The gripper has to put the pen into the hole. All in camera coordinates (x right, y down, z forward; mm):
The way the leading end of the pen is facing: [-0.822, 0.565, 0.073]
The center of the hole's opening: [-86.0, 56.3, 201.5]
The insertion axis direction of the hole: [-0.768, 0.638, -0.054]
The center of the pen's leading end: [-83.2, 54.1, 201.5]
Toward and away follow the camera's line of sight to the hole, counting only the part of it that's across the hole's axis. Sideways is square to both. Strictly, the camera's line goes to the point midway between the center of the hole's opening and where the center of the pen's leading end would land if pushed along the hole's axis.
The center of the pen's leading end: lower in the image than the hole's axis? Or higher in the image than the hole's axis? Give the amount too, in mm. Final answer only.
0 mm
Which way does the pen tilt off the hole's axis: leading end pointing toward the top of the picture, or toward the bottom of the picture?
up
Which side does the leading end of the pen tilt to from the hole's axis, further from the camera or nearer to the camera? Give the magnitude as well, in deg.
8° further
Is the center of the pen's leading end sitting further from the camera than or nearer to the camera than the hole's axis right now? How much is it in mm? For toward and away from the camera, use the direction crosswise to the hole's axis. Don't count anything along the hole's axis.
0 mm
